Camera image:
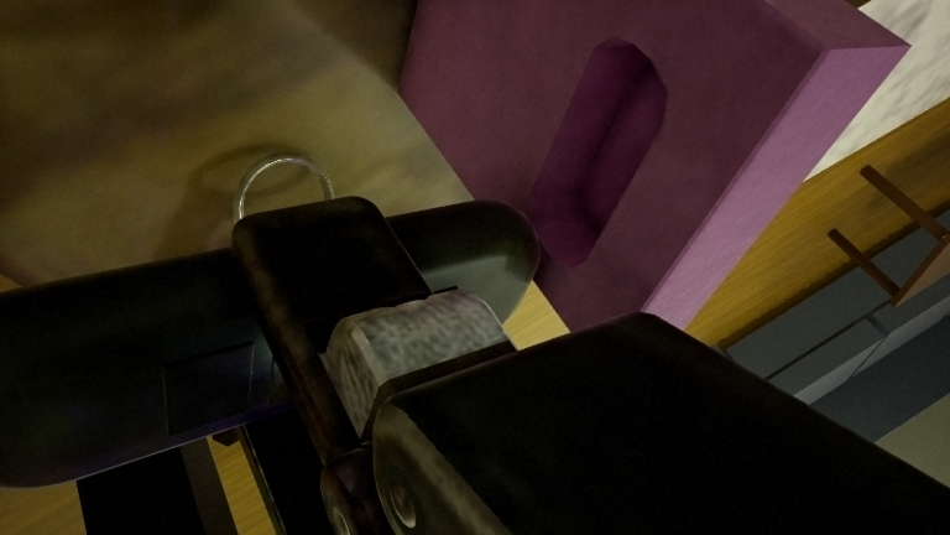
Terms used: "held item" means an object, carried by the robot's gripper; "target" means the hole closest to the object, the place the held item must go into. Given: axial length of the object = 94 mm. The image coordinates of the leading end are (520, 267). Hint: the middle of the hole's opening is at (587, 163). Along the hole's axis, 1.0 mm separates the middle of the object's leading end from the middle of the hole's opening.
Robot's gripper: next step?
Shift the object 0.0162 m up in the image and 0.0238 m closer to the camera. Then guide it straight in.
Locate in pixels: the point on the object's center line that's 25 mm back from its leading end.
(411, 297)
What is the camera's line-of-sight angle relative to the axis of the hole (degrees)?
48
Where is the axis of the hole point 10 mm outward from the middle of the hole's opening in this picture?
(541, 170)
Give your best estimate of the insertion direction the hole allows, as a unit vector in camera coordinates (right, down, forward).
[0.83, -0.19, 0.52]
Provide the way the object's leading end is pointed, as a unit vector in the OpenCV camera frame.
[0.82, -0.21, 0.53]
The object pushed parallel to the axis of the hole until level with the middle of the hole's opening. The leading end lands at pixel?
(524, 266)
